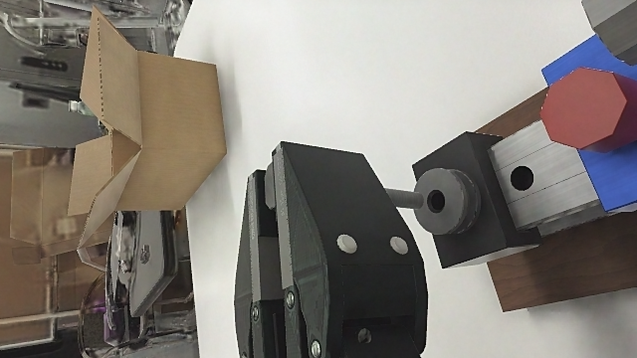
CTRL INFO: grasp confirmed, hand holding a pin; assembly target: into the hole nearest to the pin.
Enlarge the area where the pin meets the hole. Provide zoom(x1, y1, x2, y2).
zoom(370, 150, 470, 250)
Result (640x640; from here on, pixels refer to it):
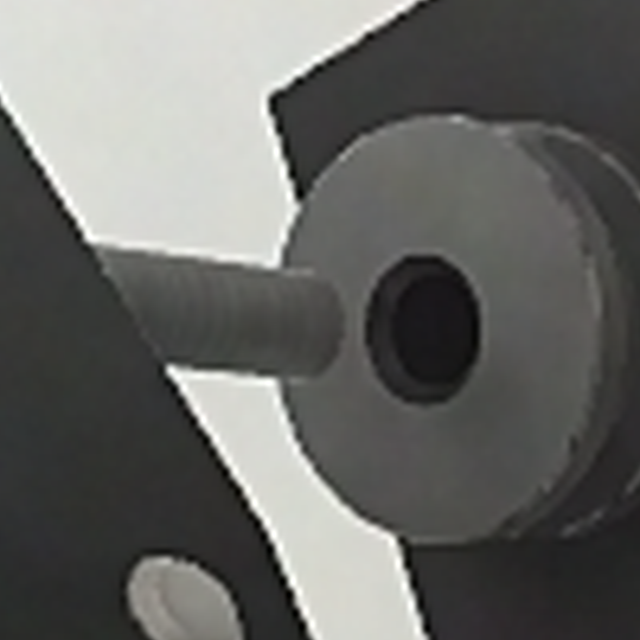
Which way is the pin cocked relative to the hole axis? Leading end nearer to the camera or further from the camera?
Nearer
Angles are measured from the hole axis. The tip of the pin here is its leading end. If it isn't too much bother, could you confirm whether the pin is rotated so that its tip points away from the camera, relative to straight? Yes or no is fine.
No
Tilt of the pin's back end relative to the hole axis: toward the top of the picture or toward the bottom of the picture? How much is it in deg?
5 degrees up
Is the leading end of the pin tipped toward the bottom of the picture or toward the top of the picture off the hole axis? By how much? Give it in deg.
5 degrees down
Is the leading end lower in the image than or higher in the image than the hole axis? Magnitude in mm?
0.1 mm higher
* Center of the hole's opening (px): (422, 330)
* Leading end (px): (317, 328)
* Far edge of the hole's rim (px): (373, 329)
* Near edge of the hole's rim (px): (473, 330)
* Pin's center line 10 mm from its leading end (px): (174, 311)
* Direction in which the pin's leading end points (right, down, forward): [0.87, 0.12, 0.48]
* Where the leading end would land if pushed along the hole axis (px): (427, 328)
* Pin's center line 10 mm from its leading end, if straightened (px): (182, 327)
